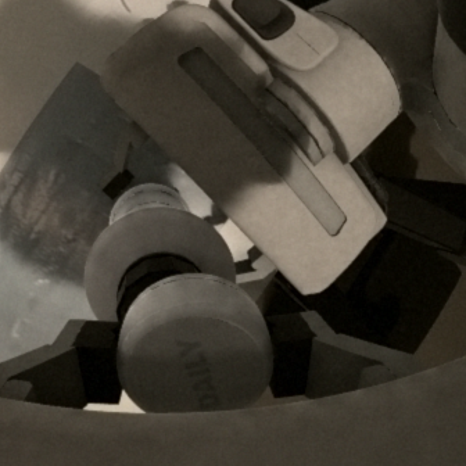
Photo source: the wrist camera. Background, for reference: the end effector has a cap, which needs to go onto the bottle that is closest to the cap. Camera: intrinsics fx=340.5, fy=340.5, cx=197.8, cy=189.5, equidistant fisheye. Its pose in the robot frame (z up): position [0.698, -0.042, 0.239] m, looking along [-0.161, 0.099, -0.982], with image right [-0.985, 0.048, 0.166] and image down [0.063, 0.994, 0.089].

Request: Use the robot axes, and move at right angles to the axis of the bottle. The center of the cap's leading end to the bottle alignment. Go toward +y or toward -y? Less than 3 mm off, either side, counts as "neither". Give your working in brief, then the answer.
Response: Move to the right ≈ -6.4 mm, along [-0.99, -0.14, 0.00]
Move away from the viewer ≈ 1.3 mm, along [-0.14, 0.99, 0.00]
y: -6.4 × -0.14 + 1.3 × 0.99 = 2.2 mm
Final answer: neither
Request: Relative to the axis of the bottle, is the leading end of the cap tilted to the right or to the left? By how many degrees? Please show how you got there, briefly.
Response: Leading end at [193, 337]
10 mm back along its center line: [194, 356]
If it were straight, that would be at [199, 356]
The difference has a component of 4.8 px to the left
At about 3.88 px/mm, that's 4.8 / 3.88 = 1.2 mm
Its tail end leans asin(1.2 / 10) = 7° that way, so its leading end points to the right
Final answer: Right, 7 degrees
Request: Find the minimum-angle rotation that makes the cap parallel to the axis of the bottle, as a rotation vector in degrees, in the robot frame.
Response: [0, -7, 0]
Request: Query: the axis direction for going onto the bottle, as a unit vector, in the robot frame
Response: [0.00, 0.00, -1.00]
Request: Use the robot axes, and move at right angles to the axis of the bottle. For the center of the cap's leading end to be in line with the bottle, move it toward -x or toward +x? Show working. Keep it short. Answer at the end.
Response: Move to the right ≈ -6.4 mm, along [-0.99, -0.14, 0.00]
Move away from the viewer ≈ 1.3 mm, along [-0.14, 0.99, 0.00]
x: -6.4 × -0.99 + 1.3 × -0.14 = 6.2 mm
Final answer: +x
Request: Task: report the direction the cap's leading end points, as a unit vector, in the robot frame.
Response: [-0.13, 0.01, -0.99]
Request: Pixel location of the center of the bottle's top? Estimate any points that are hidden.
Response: [166, 316]
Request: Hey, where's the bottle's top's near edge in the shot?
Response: [155, 270]
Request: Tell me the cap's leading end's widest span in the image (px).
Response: 140 px
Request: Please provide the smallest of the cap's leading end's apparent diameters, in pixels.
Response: 118 px
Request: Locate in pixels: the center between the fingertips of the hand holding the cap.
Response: [193, 339]
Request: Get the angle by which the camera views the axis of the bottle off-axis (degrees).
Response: 27 degrees
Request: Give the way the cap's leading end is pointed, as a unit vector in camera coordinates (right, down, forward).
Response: [-0.04, -0.09, 1.00]
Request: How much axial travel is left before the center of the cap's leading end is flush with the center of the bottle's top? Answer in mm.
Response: 20.3 mm
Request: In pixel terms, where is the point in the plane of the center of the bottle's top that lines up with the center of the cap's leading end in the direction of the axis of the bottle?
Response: [184, 308]
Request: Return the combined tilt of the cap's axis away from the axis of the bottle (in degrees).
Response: 7 degrees
